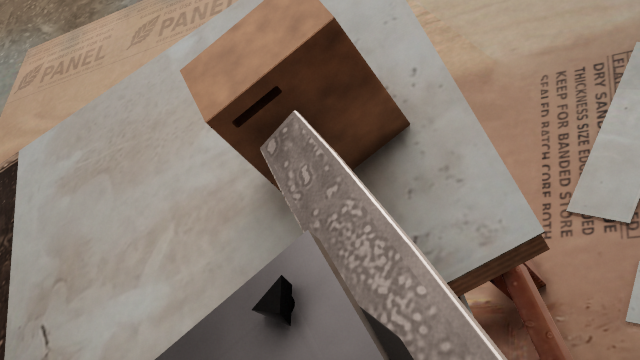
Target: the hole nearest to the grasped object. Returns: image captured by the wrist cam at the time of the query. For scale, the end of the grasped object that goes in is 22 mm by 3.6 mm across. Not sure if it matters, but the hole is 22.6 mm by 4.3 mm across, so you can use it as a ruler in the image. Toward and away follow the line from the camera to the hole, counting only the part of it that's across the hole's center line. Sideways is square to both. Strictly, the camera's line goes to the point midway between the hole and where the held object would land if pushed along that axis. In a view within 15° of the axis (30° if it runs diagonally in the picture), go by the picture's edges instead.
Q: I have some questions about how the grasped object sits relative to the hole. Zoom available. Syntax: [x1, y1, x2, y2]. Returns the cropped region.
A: [190, 80, 430, 320]
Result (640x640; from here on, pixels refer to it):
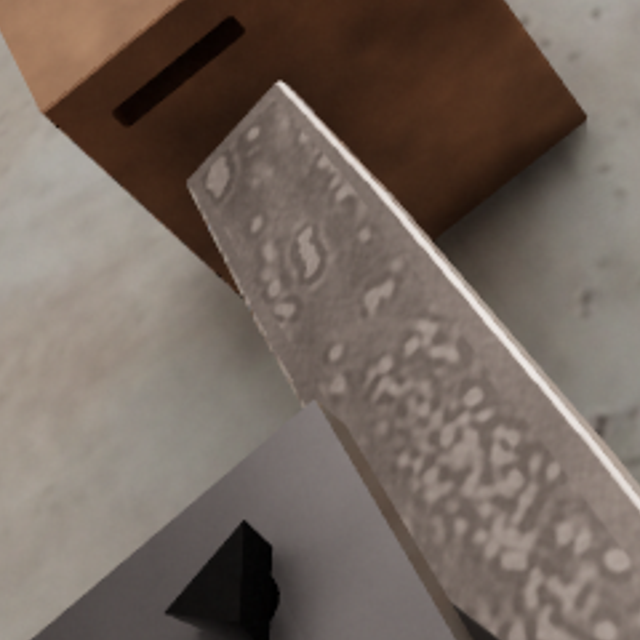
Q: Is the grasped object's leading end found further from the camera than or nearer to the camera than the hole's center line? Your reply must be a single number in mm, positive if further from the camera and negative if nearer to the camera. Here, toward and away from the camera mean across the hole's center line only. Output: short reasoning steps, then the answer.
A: Leading end at (238, 136), hole at (178, 72)
Gap along the axis ≈ 19.1 mm
Pushed straight in, it lands at (192, 62)
Its miss has a component of 1.1 px nearer to the camera
Scale that way ≈ 5.52 px/mm
Offset = 1.1 / 5.52 = 0.2 mm
Final answer: -0.2
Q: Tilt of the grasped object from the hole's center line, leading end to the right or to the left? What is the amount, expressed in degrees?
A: left, 2°
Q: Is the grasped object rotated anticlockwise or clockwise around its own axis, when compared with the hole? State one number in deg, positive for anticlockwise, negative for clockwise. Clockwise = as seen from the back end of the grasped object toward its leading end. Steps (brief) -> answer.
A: Across its leading end, its midline runs from (191, 189) to (286, 83)
Matched to the hole, that would run from (183, 183) to (293, 90)
So it's rolled about 10° anticlockwise
Final answer: 10
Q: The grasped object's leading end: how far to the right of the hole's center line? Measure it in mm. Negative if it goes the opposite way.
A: 2.4
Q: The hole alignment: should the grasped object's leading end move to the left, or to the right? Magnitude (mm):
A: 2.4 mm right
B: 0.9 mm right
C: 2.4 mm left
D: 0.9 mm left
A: C
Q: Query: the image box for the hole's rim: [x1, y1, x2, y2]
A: [109, 13, 247, 129]
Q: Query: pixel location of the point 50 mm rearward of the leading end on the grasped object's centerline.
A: (395, 359)
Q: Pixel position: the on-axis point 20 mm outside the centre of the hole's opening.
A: (225, 150)
